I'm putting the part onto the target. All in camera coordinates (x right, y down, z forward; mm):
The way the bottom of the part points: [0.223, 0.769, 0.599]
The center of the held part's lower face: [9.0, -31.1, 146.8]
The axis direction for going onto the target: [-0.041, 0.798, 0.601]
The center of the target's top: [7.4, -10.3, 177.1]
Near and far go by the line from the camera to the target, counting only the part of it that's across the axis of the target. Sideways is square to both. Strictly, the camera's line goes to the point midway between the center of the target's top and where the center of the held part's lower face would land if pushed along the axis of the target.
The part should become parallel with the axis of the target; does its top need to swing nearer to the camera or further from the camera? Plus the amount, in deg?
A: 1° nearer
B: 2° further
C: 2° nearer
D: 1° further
B
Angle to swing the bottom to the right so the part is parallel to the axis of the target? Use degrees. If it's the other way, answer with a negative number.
-15
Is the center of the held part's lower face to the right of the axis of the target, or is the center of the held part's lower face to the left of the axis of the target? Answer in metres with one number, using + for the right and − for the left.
0.0010
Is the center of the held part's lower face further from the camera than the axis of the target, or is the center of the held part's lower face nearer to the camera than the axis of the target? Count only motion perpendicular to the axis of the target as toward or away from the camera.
Nearer
